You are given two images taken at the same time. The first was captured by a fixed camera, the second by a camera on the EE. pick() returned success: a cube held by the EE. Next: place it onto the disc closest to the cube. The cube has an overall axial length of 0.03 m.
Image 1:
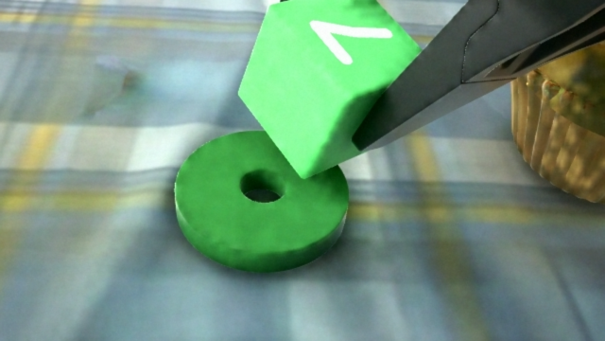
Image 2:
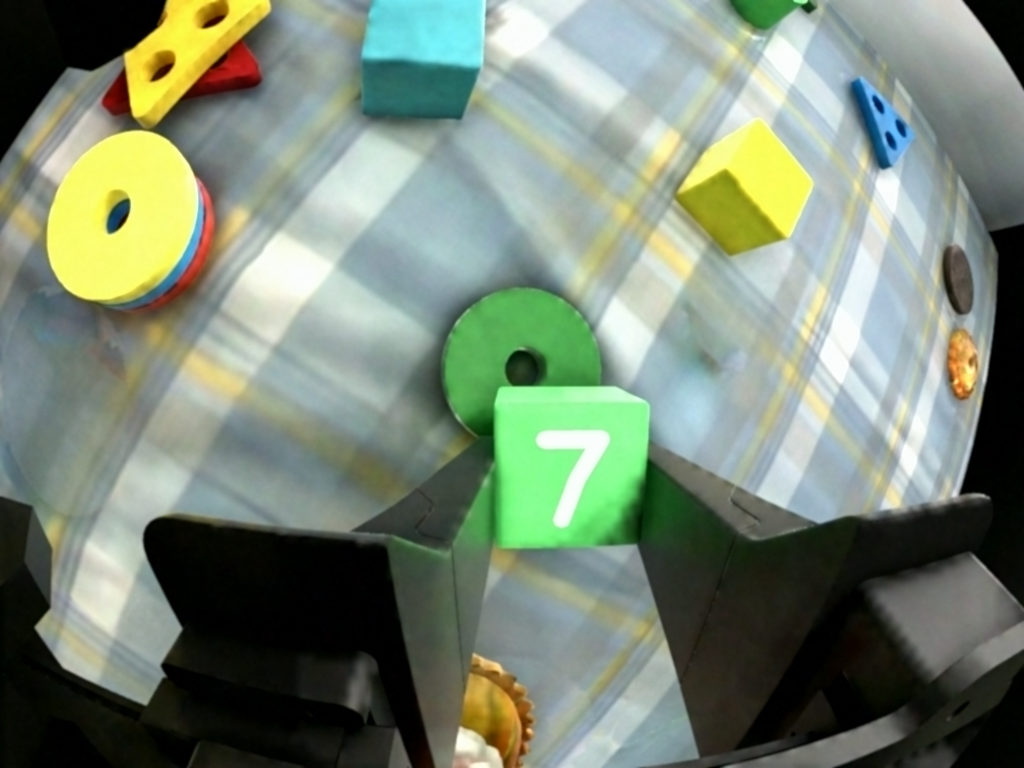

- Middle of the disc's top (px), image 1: (263, 184)
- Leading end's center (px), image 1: (312, 119)
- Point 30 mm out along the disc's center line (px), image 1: (270, 87)
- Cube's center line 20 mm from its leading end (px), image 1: (340, 66)
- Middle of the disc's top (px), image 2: (526, 369)
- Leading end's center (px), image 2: (557, 445)
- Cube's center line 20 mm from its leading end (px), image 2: (566, 465)
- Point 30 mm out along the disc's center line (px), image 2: (569, 367)
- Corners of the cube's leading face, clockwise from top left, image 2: (498, 386), (617, 386), (613, 499), (498, 501)
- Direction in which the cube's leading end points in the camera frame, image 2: [0.00, -0.09, 1.00]
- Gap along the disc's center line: 9.1 mm
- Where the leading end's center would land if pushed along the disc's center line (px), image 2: (545, 440)
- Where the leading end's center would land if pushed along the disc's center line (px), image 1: (308, 146)
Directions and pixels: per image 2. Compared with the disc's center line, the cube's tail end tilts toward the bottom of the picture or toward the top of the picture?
Down
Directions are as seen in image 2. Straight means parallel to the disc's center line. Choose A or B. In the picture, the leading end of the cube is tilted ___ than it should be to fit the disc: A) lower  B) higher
B
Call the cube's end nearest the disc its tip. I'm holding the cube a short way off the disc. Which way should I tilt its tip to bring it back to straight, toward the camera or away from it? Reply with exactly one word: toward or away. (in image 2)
toward
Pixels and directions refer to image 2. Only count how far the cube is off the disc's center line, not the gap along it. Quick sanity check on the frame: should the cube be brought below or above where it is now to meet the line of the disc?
Above
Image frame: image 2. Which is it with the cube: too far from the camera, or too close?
Too far from the camera, 8.9 mm.
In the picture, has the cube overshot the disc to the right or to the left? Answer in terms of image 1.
It has overshot to the right.
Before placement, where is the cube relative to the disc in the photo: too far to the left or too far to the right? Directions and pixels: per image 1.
It's too far to the right.
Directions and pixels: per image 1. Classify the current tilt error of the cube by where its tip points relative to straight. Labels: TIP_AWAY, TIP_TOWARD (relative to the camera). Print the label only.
TIP_AWAY
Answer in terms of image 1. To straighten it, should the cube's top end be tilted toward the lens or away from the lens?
Away from the lens, 9 degrees.
